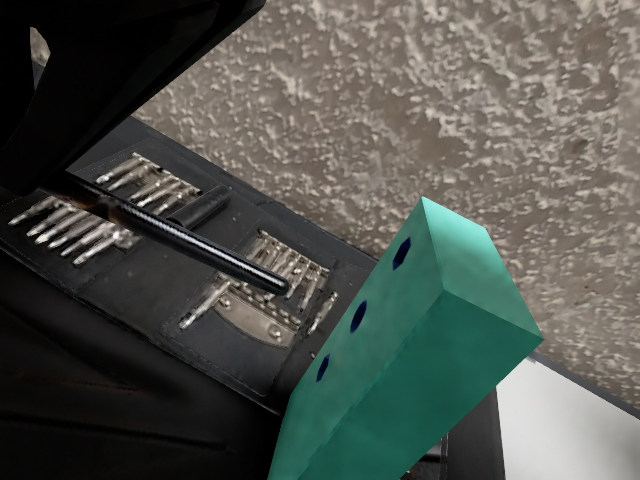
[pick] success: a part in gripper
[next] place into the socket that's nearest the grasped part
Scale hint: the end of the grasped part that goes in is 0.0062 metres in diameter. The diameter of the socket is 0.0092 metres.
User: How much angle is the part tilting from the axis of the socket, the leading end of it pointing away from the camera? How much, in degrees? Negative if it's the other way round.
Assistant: -1.0
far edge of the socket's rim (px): (354, 314)
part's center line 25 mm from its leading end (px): (206, 251)
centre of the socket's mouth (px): (358, 316)
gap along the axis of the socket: 20.4 mm
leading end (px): (289, 290)
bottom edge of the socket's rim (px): (351, 331)
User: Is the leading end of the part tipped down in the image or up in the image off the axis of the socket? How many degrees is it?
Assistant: 0.4° up
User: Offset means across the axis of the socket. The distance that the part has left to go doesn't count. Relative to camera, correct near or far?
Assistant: Near
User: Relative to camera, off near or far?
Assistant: Far
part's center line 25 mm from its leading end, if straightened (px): (206, 251)
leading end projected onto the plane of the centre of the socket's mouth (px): (354, 321)
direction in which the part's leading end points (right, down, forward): [0.90, 0.43, 0.07]
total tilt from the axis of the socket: 1.1°
